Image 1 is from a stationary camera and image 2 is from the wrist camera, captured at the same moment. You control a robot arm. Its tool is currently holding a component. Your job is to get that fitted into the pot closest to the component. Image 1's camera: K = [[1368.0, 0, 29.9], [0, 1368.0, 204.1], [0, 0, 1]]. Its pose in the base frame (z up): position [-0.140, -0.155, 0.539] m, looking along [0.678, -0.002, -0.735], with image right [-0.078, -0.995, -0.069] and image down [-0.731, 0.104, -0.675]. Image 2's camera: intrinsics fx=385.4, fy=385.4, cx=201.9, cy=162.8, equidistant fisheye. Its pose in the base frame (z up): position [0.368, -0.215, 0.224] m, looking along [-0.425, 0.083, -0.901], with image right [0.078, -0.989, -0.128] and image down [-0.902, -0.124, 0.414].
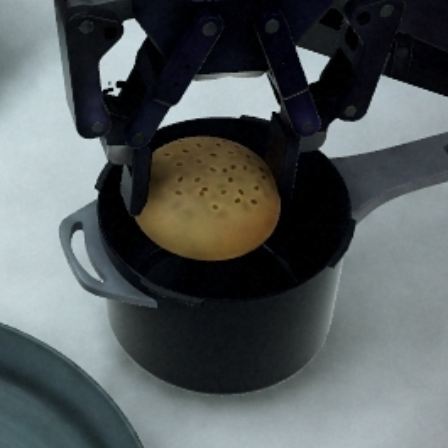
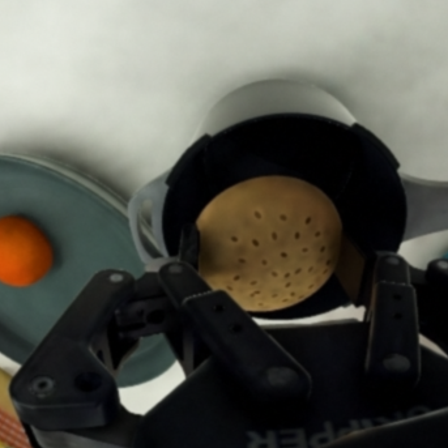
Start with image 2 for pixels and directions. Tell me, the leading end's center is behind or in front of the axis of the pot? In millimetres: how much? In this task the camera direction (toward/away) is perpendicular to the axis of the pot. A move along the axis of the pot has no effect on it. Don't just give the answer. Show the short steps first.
Image 2: leading end at [266, 242], pot at [286, 234]
Image 1: leading end at [204, 205], pot at [222, 204]
Let g be the gap along the axis, d the offset away from image 2's camera, and s the offset to the right in image 2
s ≈ -9.1 mm
In image 2 it looks 2.5 mm out along the axis: 0.58 g + 0.82 d + 0.04 s = 2.5
In image 1 it looks -0.6 mm out along the axis: 0.68 g - 0.67 d + 0.31 s = -0.6
Solving: g = 4.0 mm, d = 0.7 mm
Answer: behind, 0.7 mm
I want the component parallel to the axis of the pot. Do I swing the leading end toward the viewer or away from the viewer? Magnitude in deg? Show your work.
If it were straight, the component would be seen about 36° from end-on
It's seen about 38° from end-on
Its tail end leans 38 - 36 = 2° away from the viewer, so its leading end points toward the viewer
Answer: away, 2°
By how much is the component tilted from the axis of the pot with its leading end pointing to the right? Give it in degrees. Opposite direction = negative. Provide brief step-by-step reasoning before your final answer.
Leading end at [266, 242]
20 mm back along its center line: [271, 272]
If it were straight, that would be at [266, 271]
The difference has a component of 4.8 px to the right
At about 2.49 px/mm, that's 4.8 / 2.49 = 1.9 mm
Its tail end leans asin(1.9 / 20) = 5° that way, so its leading end points to the left
Answer: -5
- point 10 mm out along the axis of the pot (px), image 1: [223, 189]
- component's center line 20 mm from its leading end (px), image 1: [210, 173]
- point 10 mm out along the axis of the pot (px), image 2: [287, 248]
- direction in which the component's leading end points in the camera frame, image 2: [0.03, -0.42, 0.91]
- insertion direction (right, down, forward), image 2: [0.13, -0.41, 0.90]
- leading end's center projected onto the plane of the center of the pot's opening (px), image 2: [266, 237]
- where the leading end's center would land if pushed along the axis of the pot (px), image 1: [204, 211]
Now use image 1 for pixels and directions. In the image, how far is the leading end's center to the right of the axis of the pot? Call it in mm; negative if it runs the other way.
-8.0
